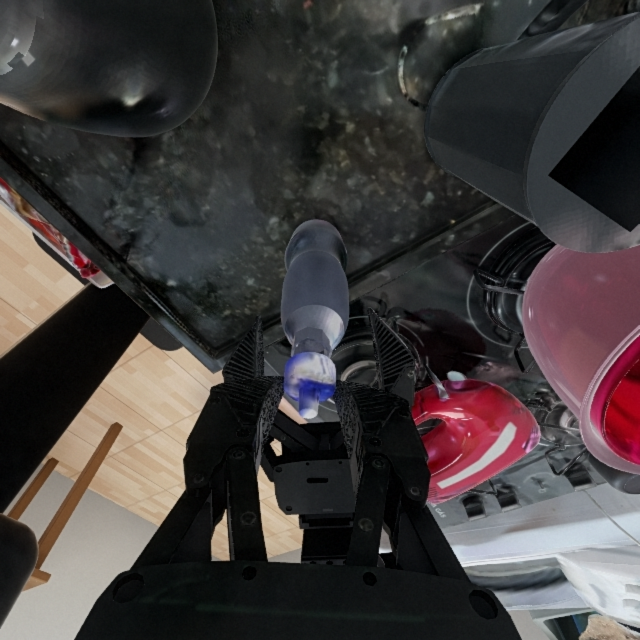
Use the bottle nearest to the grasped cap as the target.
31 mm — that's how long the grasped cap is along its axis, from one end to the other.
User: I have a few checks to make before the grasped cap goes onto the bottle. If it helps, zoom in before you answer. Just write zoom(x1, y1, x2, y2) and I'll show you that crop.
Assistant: zoom(240, 310, 360, 430)
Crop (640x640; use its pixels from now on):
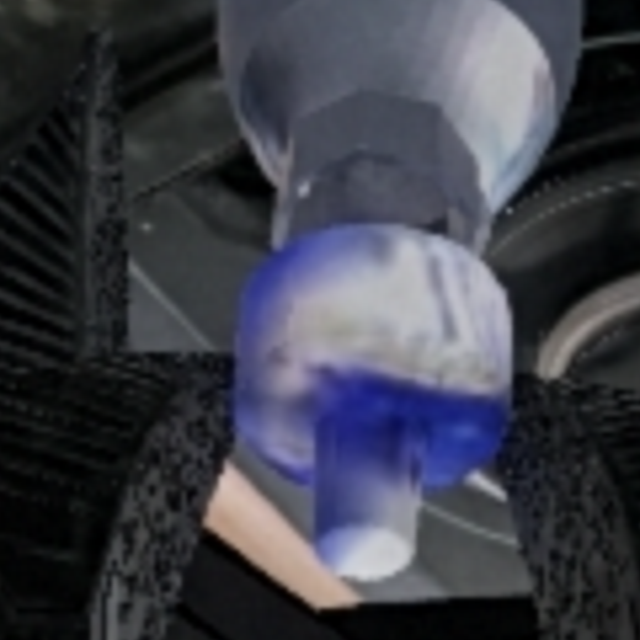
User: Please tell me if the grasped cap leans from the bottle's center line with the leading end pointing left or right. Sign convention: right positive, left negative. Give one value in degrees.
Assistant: +1
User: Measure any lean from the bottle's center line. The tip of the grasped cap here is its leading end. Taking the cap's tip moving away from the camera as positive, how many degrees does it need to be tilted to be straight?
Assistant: 8°
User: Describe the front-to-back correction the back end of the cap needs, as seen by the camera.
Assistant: Leaning toward the camera
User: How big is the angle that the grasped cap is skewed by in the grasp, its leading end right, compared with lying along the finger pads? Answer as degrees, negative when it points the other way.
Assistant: 0
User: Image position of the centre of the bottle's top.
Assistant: (375, 233)
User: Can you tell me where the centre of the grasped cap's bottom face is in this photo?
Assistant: (375, 312)
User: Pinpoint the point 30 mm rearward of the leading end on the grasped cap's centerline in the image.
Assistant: (363, 545)
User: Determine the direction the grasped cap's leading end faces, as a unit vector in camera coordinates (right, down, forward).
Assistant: [0.02, -0.66, 0.75]
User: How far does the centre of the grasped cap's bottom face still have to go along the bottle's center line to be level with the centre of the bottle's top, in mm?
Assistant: 13.2 mm
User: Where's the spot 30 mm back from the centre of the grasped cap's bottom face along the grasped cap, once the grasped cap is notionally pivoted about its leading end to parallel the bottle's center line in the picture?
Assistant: (368, 519)
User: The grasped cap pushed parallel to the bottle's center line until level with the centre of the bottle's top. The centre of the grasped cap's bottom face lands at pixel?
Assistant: (378, 236)
